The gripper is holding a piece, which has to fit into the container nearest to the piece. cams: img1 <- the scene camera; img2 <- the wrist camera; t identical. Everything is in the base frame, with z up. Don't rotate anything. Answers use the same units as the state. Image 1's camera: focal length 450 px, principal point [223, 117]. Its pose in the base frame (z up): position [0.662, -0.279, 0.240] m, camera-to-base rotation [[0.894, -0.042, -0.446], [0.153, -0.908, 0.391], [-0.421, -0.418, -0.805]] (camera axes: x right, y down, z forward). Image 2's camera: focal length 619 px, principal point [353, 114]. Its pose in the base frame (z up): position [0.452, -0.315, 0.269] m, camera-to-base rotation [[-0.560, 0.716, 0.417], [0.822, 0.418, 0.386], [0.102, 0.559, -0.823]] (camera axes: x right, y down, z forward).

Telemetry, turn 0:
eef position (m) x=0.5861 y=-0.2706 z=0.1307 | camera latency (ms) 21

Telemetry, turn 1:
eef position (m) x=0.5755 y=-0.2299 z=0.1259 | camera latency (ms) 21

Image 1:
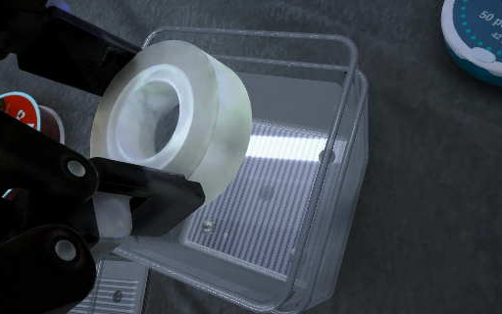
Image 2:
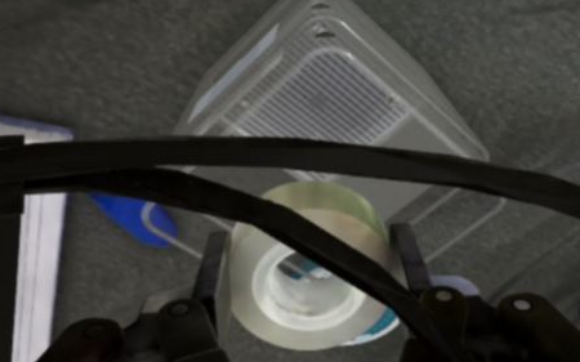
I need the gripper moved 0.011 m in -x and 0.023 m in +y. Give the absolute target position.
x=0.5645 y=-0.2069 z=0.1259
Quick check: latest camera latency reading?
21 ms
